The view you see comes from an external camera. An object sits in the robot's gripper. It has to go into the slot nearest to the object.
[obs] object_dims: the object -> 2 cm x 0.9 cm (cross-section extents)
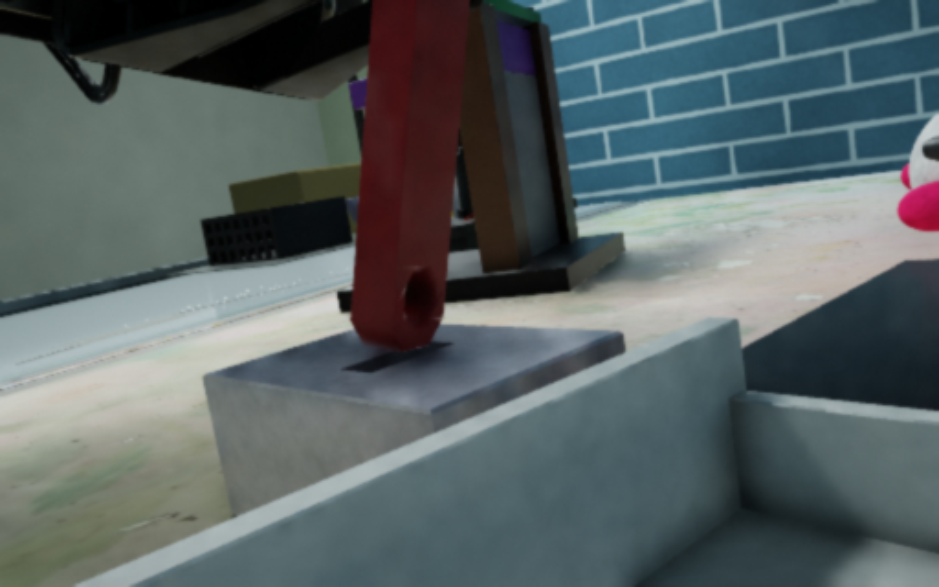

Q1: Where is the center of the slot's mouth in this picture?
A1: (398,356)
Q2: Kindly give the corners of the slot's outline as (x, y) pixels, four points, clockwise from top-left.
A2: (339,369), (422,341), (455,343), (370,373)
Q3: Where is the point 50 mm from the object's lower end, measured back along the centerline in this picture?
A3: (417,79)
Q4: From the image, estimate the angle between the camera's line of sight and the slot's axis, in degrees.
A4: 78°
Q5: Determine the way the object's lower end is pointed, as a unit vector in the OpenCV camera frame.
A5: [-0.09, 0.99, 0.12]
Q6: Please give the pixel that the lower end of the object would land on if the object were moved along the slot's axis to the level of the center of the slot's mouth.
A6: (398,355)
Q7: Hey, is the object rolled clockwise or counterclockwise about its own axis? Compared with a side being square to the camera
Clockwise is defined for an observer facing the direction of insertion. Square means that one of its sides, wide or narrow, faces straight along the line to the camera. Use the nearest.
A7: Clockwise
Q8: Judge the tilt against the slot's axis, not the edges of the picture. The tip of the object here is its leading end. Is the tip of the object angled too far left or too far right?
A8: Too far left
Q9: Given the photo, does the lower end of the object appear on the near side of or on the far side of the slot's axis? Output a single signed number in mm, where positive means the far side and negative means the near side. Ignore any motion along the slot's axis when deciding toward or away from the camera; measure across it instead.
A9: +0.7
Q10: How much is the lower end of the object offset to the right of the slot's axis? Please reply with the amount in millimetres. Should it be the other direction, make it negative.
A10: 0.0
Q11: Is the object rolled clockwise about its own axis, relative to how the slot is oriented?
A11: No
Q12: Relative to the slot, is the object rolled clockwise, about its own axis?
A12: No
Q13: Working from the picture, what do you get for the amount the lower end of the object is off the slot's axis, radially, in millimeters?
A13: 0.7 mm
